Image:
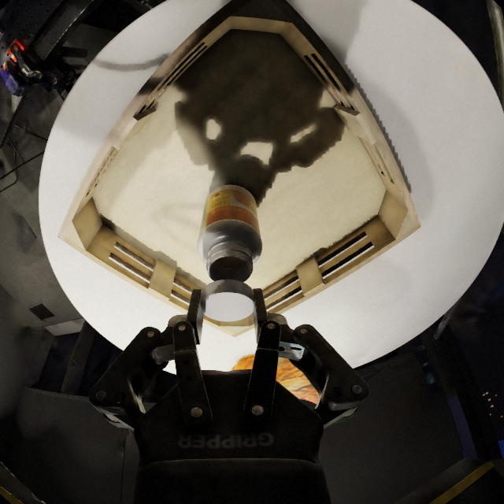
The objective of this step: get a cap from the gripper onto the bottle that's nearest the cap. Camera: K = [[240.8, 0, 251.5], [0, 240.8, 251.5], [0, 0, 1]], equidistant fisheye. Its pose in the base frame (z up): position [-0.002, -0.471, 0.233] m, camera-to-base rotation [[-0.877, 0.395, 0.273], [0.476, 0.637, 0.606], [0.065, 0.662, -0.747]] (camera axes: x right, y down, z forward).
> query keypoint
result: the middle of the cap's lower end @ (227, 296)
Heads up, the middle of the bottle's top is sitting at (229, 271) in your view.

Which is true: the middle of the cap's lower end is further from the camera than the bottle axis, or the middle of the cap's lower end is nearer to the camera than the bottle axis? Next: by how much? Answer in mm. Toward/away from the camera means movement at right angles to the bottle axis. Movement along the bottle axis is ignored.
8.0 mm further

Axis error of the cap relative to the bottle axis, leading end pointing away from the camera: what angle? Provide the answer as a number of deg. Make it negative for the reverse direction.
-3

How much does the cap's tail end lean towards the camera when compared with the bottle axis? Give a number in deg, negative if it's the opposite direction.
-3

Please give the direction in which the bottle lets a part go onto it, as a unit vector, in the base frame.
[0.00, 0.00, -1.00]

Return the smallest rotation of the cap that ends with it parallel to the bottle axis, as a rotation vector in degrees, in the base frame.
[2, -1, 0]

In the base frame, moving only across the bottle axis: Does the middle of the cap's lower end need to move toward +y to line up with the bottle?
no

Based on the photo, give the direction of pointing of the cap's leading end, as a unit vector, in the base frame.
[-0.02, -0.04, -1.00]

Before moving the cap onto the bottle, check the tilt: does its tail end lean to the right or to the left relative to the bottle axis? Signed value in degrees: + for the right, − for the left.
0

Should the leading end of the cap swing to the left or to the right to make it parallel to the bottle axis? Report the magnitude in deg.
0°
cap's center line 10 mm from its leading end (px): (227, 307)
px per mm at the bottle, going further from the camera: 0.9
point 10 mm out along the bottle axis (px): (229, 281)
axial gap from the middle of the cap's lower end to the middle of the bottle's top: 18.4 mm
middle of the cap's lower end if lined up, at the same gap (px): (229, 289)
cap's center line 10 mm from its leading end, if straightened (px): (227, 307)
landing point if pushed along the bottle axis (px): (227, 278)
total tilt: 3°
